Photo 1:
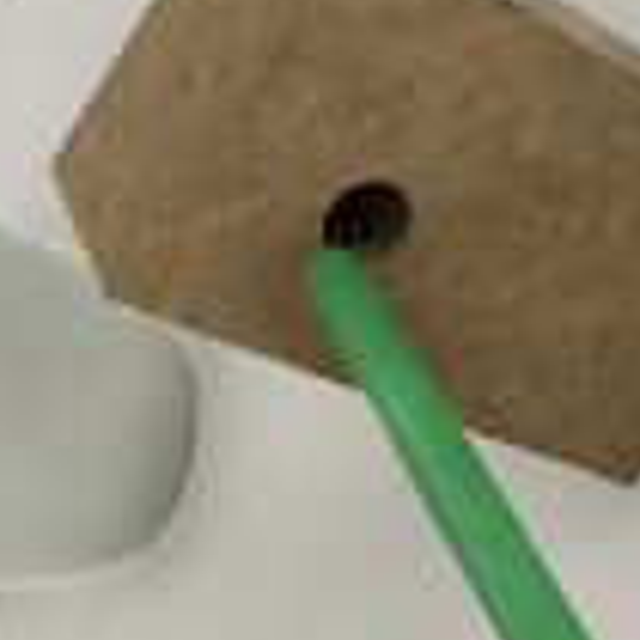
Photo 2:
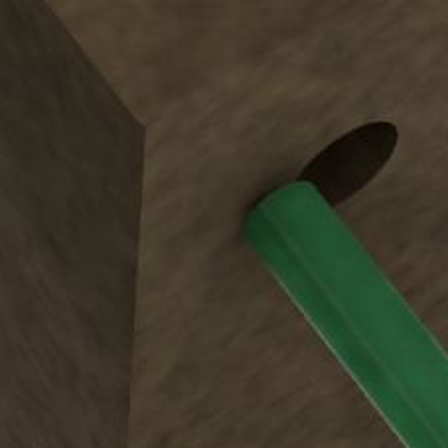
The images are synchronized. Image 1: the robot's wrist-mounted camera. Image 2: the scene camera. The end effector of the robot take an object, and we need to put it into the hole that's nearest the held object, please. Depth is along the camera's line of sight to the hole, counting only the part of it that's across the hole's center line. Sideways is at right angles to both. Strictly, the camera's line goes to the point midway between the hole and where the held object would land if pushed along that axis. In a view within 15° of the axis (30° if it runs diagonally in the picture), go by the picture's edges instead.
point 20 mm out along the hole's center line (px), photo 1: (436, 316)
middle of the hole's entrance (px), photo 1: (367, 222)
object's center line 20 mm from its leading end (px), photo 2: (413, 383)
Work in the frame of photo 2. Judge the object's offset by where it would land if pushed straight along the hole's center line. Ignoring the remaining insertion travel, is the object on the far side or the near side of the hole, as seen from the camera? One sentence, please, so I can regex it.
It is on the near side.
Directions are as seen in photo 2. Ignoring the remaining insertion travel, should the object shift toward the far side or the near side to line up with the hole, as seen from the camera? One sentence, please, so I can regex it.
It should shift toward the far side.
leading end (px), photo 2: (279, 212)
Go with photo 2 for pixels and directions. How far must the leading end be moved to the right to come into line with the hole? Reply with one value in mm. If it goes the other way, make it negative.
6
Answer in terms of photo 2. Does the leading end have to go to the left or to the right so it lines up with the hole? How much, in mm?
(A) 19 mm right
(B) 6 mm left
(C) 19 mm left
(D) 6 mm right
D
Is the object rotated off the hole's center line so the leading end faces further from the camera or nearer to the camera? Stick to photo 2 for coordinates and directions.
further
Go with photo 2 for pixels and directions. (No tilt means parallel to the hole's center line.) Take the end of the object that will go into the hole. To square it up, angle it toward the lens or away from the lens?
Toward the lens
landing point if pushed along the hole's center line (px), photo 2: (273, 203)
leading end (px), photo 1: (333, 273)
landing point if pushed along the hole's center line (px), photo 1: (330, 269)
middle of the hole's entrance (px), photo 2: (343, 168)
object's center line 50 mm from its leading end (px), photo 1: (494, 551)
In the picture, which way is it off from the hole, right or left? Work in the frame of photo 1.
left
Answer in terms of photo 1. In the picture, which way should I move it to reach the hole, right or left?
right
